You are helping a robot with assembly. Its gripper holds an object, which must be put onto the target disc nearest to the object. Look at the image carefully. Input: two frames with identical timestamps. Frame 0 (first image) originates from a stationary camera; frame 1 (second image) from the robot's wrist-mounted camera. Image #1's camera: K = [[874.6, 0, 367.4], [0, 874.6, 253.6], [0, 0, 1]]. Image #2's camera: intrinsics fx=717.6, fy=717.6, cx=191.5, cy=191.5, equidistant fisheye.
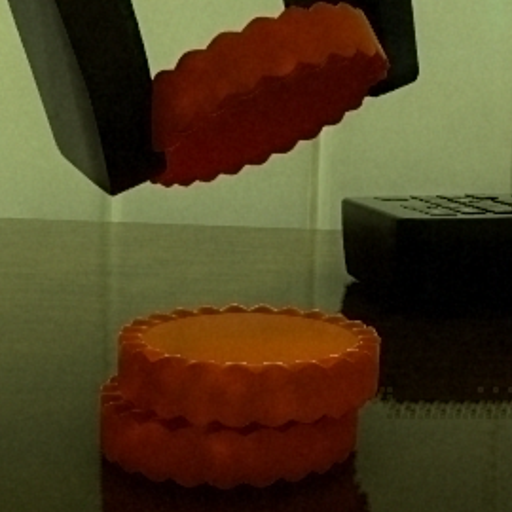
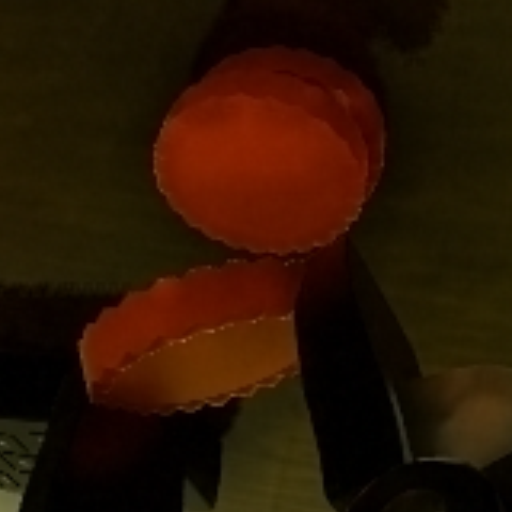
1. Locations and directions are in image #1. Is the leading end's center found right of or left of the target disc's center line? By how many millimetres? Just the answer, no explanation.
1.7 mm right
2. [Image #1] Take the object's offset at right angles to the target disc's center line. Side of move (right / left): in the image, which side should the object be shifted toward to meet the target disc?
Left
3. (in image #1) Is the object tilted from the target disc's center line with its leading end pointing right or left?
right
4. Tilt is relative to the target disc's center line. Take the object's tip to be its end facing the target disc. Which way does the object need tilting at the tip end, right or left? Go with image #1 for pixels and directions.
Left
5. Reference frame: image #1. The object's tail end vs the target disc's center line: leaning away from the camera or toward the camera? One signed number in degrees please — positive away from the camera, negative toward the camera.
+18
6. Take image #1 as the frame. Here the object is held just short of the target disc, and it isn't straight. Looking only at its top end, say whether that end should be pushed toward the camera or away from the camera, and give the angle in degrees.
Toward the camera, 18°
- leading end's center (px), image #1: x=271, y=126
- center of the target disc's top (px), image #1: x=251, y=330
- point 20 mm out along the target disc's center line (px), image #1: x=255, y=168
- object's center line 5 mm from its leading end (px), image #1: x=253, y=90
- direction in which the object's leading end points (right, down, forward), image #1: [0.44, 0.89, -0.09]
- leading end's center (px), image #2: x=203, y=321
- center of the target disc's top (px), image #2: x=256, y=184
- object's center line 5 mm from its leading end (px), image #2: x=214, y=357
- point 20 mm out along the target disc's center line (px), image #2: x=225, y=290
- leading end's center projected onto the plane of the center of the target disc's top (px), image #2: x=244, y=184
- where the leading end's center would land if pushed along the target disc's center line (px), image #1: x=265, y=330
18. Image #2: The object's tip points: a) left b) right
a
